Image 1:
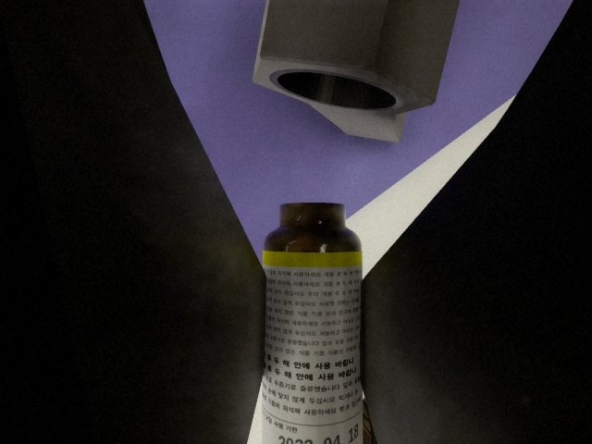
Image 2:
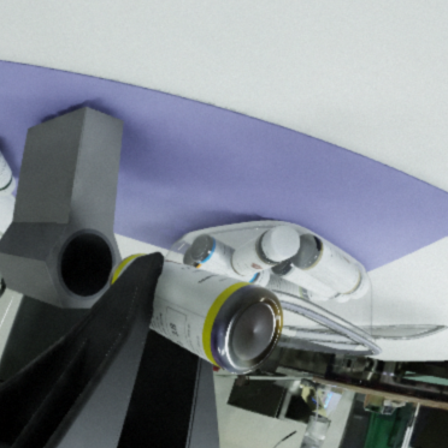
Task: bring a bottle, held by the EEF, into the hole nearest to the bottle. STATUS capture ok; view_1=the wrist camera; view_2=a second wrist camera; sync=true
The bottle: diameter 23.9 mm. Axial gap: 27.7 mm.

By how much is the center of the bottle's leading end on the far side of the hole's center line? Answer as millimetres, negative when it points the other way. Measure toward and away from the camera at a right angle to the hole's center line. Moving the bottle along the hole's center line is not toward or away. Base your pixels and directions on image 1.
-3.2
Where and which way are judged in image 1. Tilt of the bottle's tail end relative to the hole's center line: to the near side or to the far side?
near side
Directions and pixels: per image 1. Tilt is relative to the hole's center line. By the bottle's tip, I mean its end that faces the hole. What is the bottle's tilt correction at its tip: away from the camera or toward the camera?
The tip needs 9.1° toward the camera.
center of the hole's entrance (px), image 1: [335, 92]
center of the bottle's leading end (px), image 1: [312, 205]
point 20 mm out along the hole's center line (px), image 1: [318, 174]
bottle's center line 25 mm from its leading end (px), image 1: [312, 308]
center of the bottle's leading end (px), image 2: [126, 279]
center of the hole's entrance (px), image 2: [87, 264]
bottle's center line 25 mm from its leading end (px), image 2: [160, 293]
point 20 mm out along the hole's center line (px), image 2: [116, 269]
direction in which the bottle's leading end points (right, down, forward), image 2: [-0.47, -0.09, 0.88]
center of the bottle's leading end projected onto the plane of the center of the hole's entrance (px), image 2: [85, 271]
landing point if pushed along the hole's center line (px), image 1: [336, 89]
